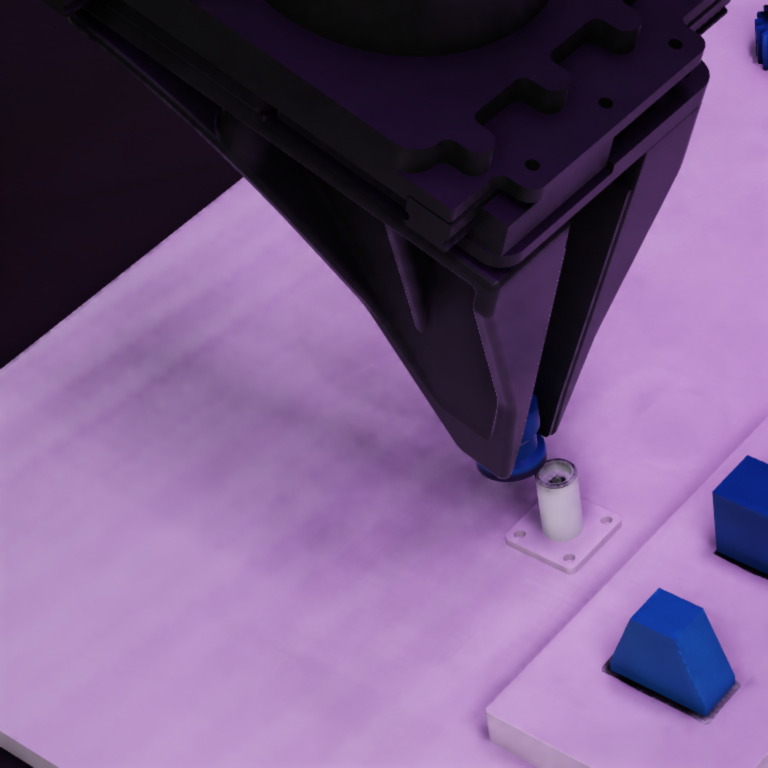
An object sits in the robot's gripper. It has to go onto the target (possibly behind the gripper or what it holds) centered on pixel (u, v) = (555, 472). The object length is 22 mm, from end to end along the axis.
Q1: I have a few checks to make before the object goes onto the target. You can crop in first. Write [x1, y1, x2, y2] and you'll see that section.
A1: [380, 360, 610, 590]
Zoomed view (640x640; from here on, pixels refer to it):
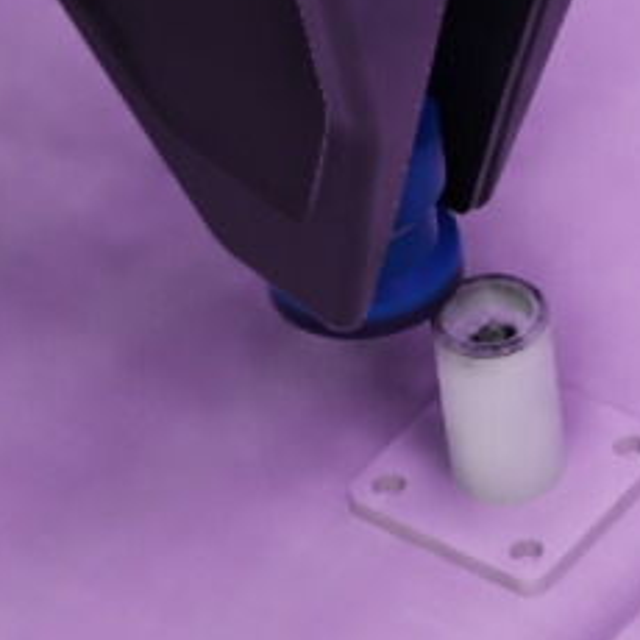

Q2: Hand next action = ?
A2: Move the object 8 mm to the right and 3 mm toward the viewer. Then guide it straight on.

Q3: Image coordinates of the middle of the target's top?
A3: (489, 311)

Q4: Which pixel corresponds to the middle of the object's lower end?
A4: (365, 277)

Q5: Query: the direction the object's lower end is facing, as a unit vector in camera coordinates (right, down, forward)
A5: [0.14, 0.76, 0.63]

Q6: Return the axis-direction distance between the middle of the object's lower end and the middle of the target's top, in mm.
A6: 2 mm

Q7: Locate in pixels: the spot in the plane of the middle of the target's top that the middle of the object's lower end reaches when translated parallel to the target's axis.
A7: (369, 300)
